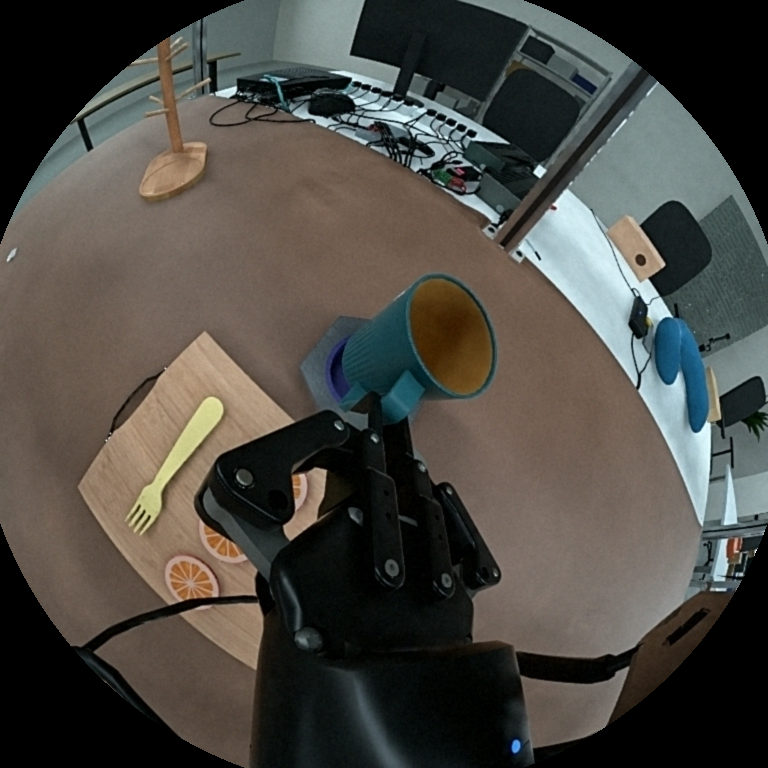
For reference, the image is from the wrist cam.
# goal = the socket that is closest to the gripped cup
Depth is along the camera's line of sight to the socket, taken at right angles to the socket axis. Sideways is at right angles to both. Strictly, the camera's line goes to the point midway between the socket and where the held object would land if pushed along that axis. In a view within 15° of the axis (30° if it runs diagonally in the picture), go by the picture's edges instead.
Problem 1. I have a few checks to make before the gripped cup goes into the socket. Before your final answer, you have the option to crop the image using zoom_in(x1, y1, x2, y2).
zoom_in(260, 270, 490, 500)
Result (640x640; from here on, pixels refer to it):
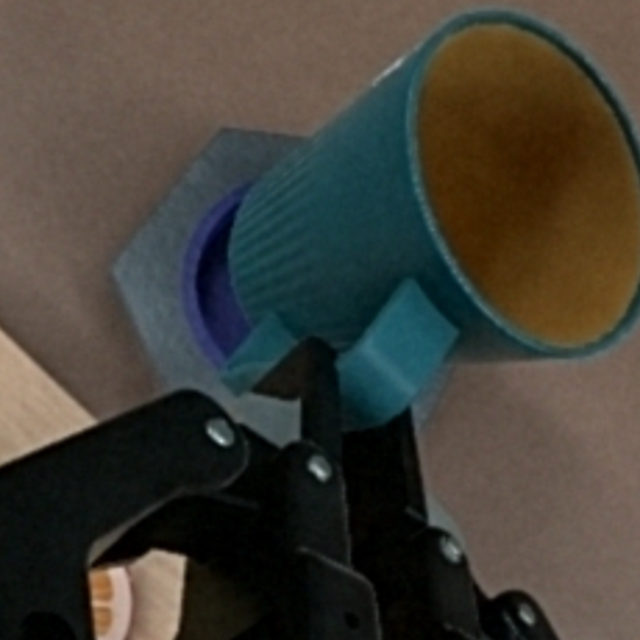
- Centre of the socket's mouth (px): (308, 285)
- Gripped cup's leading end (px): (326, 266)
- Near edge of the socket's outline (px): (252, 379)
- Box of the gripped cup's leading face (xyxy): [228, 164, 412, 373]
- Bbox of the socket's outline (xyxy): [195, 185, 415, 396]
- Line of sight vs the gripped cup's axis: 33.8°
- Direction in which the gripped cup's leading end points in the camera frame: [-0.53, 0.16, 0.83]
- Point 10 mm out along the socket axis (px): (314, 275)
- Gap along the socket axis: 13.9 mm
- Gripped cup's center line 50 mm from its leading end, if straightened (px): (368, 197)
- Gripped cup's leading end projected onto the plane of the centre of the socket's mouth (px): (316, 281)
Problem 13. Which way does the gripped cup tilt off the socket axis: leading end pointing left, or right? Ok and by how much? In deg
Left, 19.1°
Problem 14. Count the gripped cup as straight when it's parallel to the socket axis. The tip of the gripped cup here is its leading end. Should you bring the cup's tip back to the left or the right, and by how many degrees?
The right, 19.1°
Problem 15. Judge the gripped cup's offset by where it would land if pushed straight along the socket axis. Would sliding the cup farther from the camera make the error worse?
Yes
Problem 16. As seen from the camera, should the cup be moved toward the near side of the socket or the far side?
near
